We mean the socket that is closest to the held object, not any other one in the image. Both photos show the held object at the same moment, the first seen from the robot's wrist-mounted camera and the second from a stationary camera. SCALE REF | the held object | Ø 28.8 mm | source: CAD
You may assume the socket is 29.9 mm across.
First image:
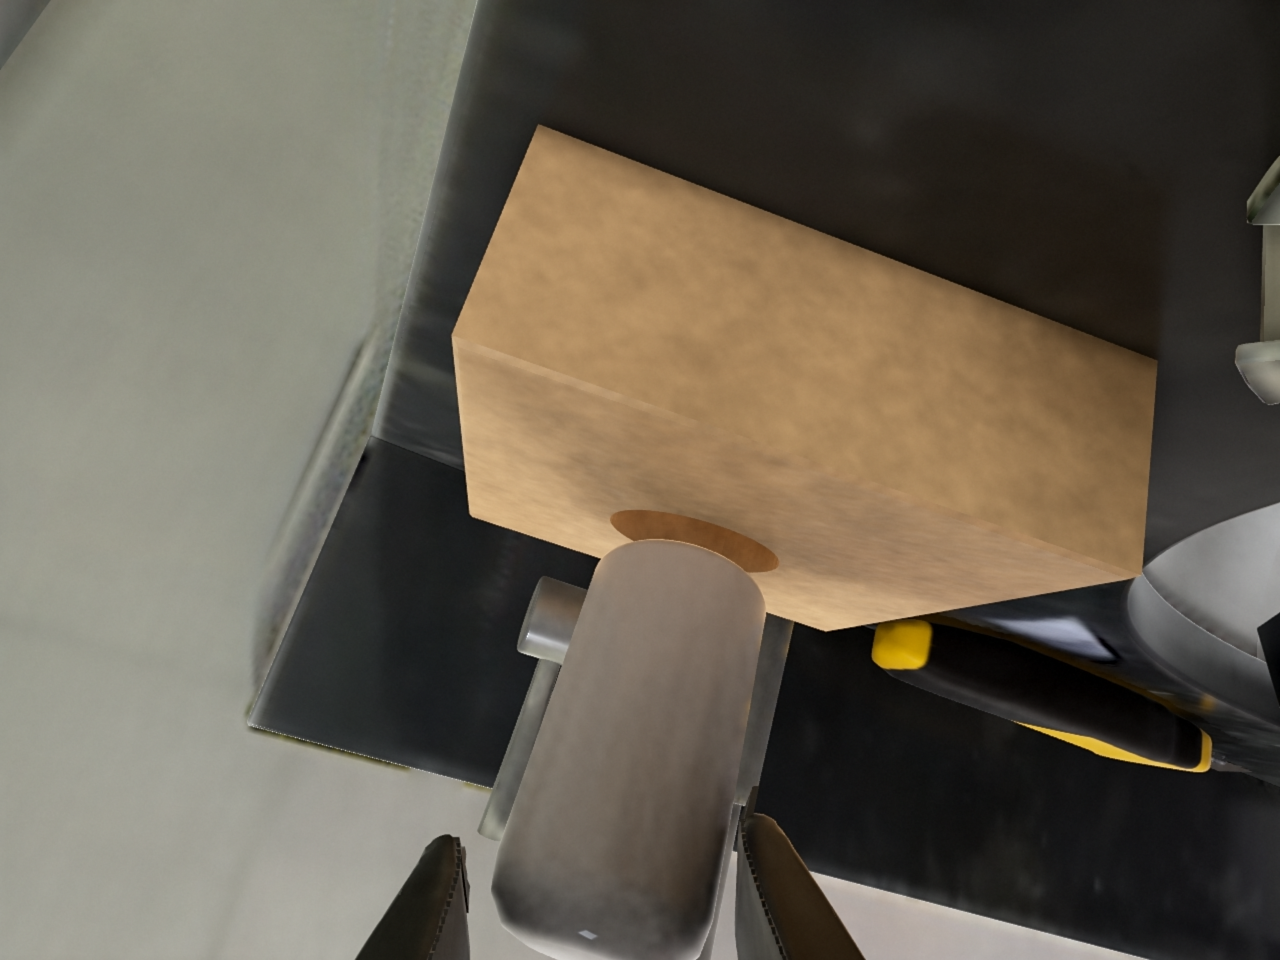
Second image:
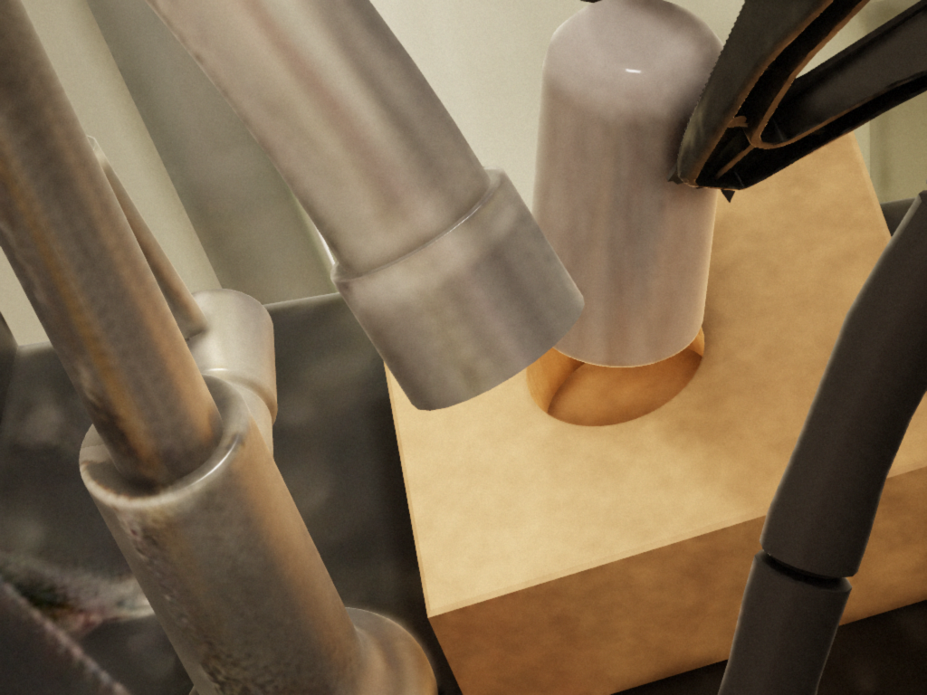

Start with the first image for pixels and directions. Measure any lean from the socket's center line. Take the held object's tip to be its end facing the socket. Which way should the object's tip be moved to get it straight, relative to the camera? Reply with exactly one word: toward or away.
toward

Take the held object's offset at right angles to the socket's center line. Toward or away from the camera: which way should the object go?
Away from the camera

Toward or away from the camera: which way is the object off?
Toward the camera

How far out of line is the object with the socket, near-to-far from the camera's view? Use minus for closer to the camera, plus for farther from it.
-2.1 mm
